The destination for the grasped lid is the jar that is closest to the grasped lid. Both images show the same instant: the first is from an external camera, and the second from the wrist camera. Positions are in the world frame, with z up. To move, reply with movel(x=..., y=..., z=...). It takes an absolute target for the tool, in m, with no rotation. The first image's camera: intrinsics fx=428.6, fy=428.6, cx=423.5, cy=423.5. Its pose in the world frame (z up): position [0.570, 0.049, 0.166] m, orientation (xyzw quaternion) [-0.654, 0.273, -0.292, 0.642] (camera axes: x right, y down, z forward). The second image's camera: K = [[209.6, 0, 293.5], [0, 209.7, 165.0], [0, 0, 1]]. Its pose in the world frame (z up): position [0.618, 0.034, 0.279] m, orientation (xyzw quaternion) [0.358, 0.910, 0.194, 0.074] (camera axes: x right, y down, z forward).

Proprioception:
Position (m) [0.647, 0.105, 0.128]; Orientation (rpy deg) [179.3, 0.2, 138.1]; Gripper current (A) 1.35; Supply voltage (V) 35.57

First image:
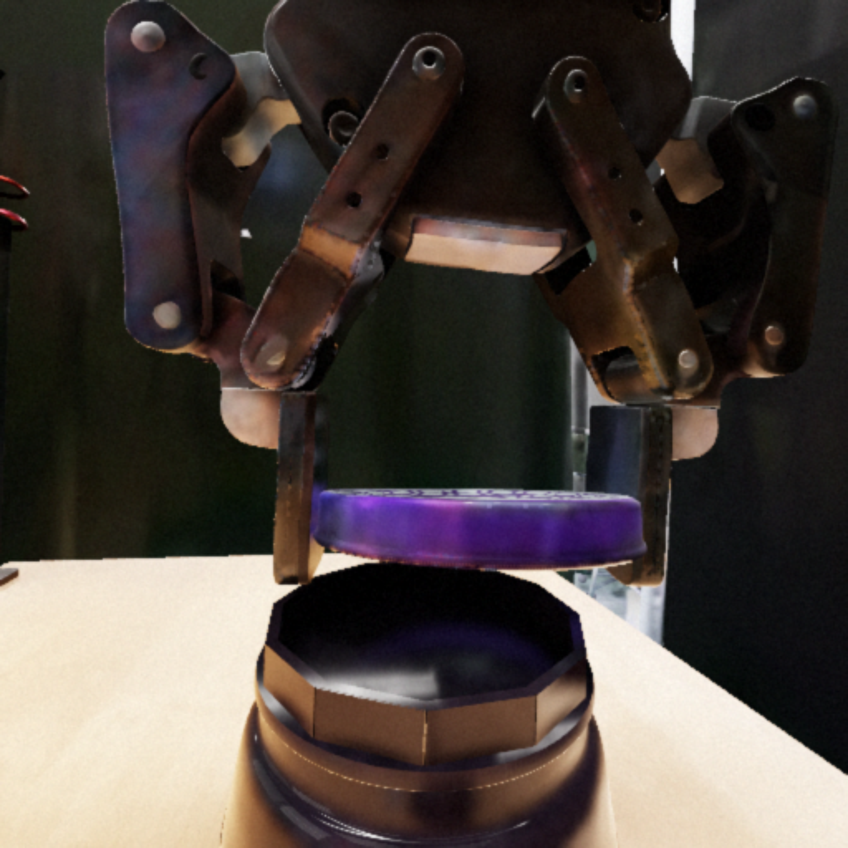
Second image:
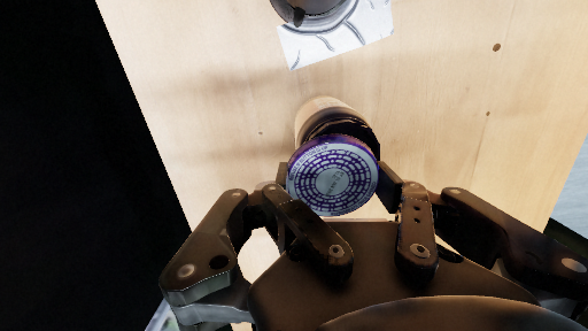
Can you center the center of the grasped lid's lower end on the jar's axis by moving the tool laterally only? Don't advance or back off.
movel(x=0.634, y=0.106, z=0.128)
